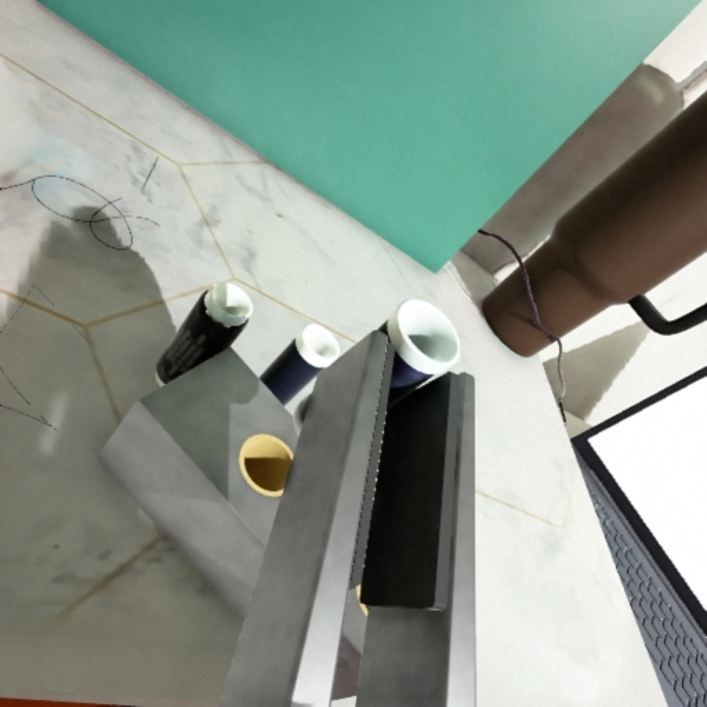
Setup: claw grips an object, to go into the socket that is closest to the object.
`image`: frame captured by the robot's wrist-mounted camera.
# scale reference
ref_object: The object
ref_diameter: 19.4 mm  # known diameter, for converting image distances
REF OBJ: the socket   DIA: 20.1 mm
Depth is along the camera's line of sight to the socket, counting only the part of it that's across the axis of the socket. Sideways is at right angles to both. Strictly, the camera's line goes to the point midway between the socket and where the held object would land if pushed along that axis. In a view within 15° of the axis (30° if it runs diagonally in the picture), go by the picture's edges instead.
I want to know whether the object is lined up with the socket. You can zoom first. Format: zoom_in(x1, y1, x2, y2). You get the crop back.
zoom_in(190, 290, 490, 590)
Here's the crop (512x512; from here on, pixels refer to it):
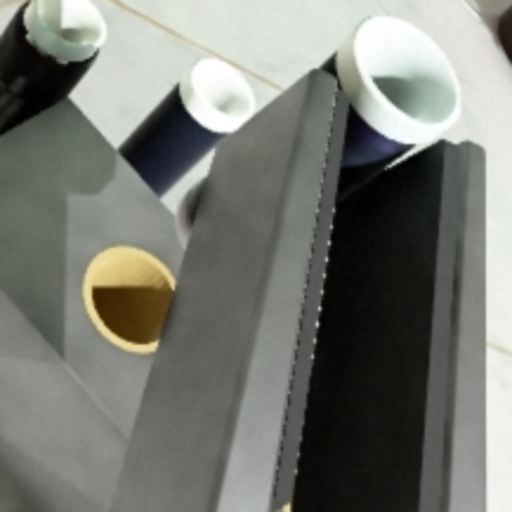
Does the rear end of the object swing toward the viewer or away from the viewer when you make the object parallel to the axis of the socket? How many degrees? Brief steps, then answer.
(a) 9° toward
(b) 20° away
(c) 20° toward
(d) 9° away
Leading end at [220, 229]
50 mm back along its center line: [378, 95]
If it were straight, that would be at [403, 81]
The difference has a component of 24.4 px toward the viewer
At about 3.2 px/mm, that's 24.4 / 3.2 = 7.6 mm
Its rear end leans asin(7.6 / 50) = 9° that way, so its leading end points away from the viewer
Answer: d
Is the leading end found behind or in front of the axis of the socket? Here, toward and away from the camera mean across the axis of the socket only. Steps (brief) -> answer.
Leading end at [220, 229], socket at [135, 297]
Gap along the axis ≈ 29.9 mm
Pushed straight in, it lands at [140, 294]
Its miss has a component of 6.5 px away from the viewer
Scale that way ≈ 3.83 px/mm
Offset = 6.5 / 3.83 = 1.7 mm
Answer: Behind
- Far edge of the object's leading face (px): [251, 204]
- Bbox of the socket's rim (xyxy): [91, 253, 176, 344]
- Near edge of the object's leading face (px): [187, 256]
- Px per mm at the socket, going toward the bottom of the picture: 4.8
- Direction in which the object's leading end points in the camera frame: [-0.52, 0.50, 0.70]
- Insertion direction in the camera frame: [-0.61, 0.54, 0.58]
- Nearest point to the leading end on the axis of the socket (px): [215, 232]
